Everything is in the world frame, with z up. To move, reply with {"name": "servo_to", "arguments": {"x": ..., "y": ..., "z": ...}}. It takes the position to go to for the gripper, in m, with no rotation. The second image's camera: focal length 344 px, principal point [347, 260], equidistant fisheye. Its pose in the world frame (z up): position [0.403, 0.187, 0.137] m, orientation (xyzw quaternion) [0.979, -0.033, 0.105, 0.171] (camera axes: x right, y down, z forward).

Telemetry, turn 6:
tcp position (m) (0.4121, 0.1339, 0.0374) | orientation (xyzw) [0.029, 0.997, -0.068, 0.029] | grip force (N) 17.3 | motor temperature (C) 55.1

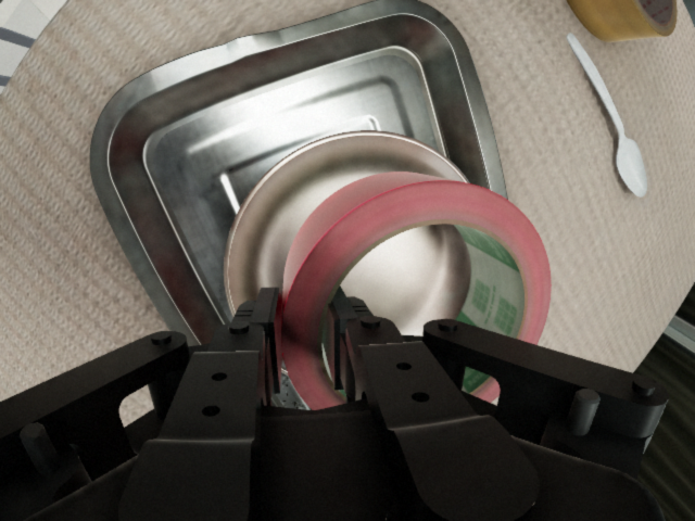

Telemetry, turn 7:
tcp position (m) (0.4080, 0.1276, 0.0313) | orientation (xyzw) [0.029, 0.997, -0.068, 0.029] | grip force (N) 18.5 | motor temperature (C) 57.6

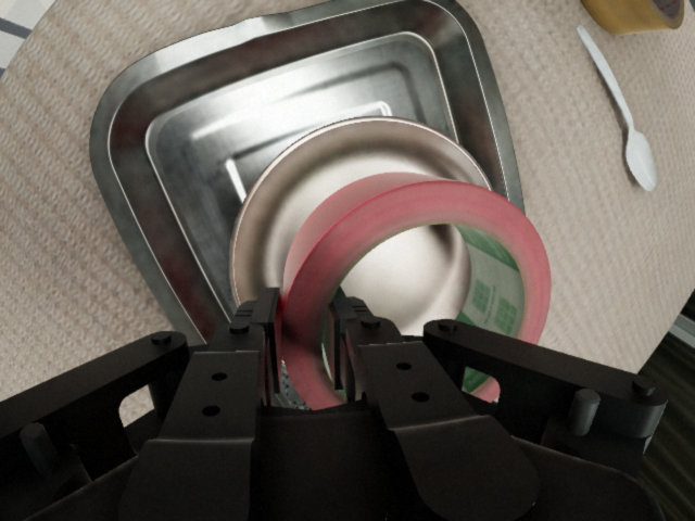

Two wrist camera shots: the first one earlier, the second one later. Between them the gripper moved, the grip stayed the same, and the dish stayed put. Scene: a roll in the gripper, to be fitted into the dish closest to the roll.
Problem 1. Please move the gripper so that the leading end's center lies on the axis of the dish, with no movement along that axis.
{"name": "servo_to", "arguments": {"x": 0.4038, "y": 0.1326, "z": 0.0313}}
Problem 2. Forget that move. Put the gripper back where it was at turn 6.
{"name": "servo_to", "arguments": {"x": 0.4121, "y": 0.1339, "z": 0.0374}}
